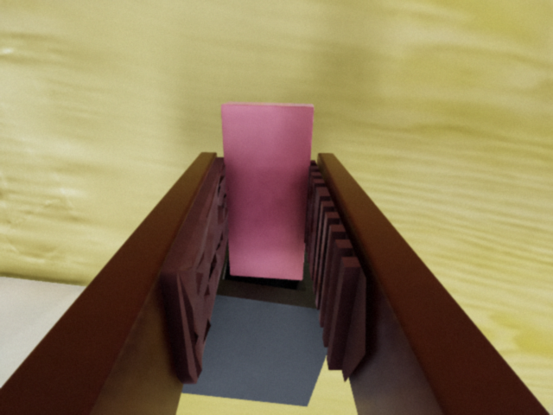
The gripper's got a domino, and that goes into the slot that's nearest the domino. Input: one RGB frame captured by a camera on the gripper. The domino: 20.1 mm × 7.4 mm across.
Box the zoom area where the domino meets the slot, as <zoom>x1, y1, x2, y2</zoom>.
<zoom>90, 85, 420, 415</zoom>
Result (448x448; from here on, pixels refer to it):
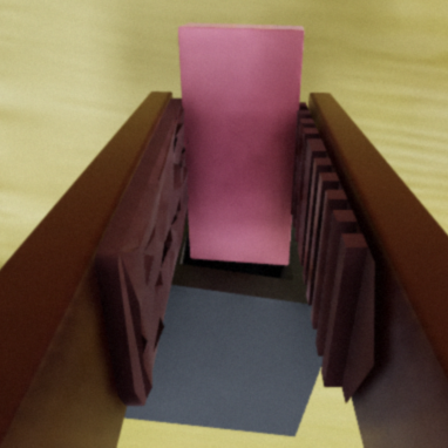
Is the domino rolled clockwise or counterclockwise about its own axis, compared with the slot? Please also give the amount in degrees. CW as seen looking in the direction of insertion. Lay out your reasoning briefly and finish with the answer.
Across its leading end, its midline runs from (194, 248) to (288, 255)
Matched to the slot, that would run from (193, 251) to (288, 252)
So it's rolled about 6° clockwise
Answer: Clockwise, 6 degrees
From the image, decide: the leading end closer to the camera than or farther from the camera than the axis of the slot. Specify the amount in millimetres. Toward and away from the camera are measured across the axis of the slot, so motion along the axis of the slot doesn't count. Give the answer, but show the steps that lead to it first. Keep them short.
Leading end at (241, 251), slot at (237, 255)
Gap along the axis ≈ 4.4 mm
Pushed straight in, it lands at (237, 268)
Its miss has a component of 12.9 px closer to the camera
Scale that way ≈ 2.81 px/mm
Offset = 12.9 / 2.81 = 4.6 mm
Answer: Closer, 4.6 mm
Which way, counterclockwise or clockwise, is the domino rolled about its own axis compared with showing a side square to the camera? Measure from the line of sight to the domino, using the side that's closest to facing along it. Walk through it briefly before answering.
Across its leading end, its midline runs from (194, 248) to (288, 255)
Square to the camera, that would run from (193, 251) to (288, 251)
So it's rolled about 6° clockwise
Answer: Clockwise
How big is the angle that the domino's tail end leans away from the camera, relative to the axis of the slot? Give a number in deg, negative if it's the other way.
-1
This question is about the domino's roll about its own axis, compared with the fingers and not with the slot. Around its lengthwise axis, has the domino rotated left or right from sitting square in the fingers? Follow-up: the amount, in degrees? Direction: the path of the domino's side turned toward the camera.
Left, 7 degrees
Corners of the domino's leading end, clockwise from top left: (197, 238), (288, 244), (288, 266), (190, 259)
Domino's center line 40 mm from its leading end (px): (242, 58)
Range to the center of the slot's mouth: 9.3 cm
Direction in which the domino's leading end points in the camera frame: [-0.02, 0.91, 0.41]
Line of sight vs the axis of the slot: 54 degrees
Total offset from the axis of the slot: 4.6 mm
